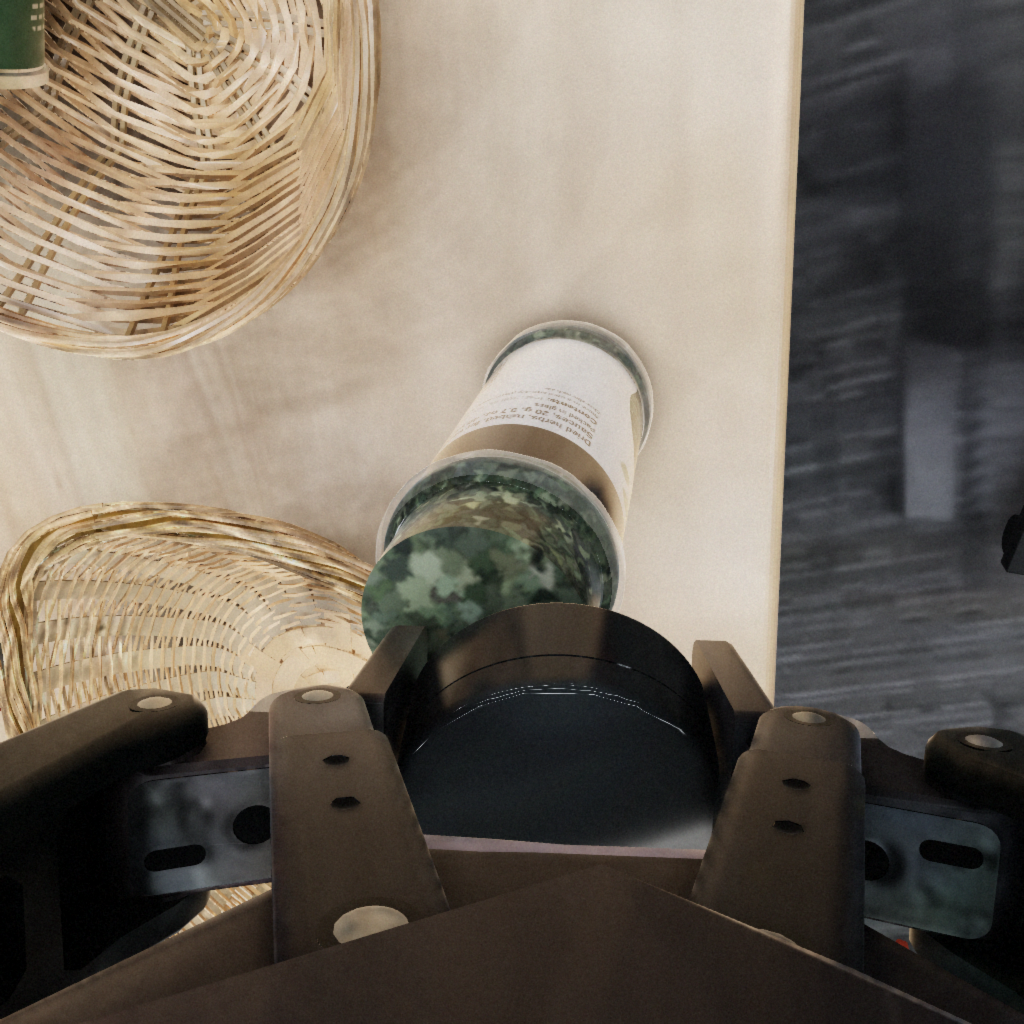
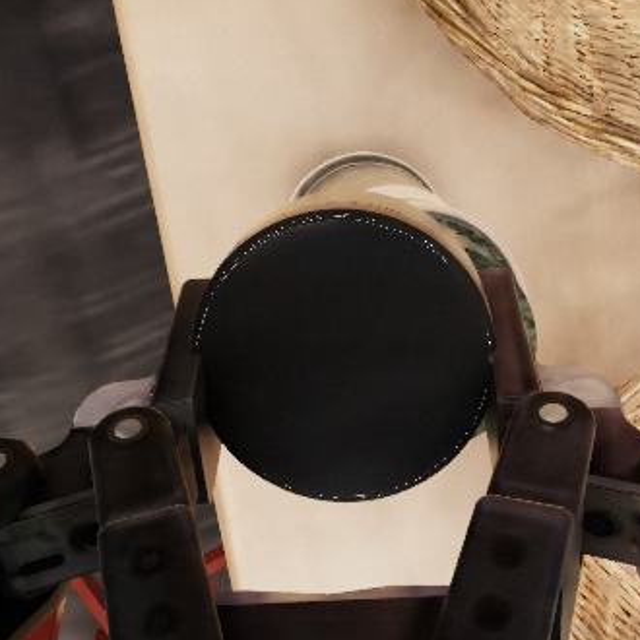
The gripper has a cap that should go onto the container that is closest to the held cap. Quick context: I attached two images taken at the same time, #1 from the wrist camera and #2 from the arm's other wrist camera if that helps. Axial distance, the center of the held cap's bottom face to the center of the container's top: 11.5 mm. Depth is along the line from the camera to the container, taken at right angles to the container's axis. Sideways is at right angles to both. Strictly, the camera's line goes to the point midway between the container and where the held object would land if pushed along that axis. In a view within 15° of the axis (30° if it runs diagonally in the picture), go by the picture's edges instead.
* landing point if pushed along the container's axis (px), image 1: [567, 685]
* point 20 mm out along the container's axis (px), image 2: [453, 383]
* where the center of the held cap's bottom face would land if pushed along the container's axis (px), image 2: [342, 309]
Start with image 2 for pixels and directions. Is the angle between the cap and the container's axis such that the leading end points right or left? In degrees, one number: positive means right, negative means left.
8
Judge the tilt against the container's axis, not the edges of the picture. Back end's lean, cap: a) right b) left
b
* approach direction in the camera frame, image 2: [-0.11, -0.20, 0.97]
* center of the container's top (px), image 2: [432, 348]
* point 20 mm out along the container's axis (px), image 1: [443, 702]
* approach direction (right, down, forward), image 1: [0.19, -0.44, 0.87]
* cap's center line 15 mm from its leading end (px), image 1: [557, 794]
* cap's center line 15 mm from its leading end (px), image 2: [343, 353]
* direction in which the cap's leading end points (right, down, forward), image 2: [0.05, -0.20, 0.98]
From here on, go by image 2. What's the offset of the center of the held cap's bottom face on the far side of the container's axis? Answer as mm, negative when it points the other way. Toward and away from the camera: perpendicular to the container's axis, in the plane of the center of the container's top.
-15
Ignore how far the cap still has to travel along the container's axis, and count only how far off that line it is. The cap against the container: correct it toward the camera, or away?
away
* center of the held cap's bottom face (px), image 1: [557, 727]
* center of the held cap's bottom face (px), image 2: [348, 327]
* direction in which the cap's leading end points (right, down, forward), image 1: [0.04, -0.46, 0.89]
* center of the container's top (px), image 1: [473, 631]
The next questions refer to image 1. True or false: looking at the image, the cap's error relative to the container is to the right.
True
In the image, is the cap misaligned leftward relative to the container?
No
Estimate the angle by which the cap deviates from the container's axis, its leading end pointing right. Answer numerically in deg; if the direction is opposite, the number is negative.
-9
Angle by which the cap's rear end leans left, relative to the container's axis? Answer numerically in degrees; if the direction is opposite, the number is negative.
-9
